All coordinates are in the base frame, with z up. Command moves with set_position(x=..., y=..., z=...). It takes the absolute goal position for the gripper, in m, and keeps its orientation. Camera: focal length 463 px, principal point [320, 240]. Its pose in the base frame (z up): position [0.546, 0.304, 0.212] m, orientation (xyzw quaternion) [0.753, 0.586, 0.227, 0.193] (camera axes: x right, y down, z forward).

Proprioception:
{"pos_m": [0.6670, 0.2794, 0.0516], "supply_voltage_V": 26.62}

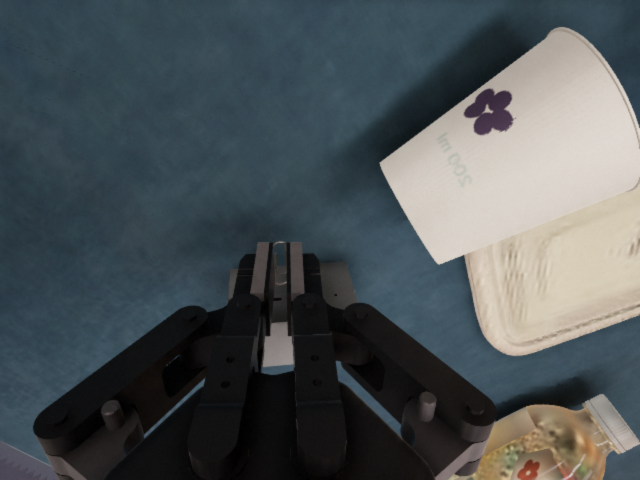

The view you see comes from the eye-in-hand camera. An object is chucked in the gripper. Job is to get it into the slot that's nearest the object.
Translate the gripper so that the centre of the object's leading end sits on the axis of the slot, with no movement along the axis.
set_position(x=0.6659, y=0.2745, z=0.0510)
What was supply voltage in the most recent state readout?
26.62 V
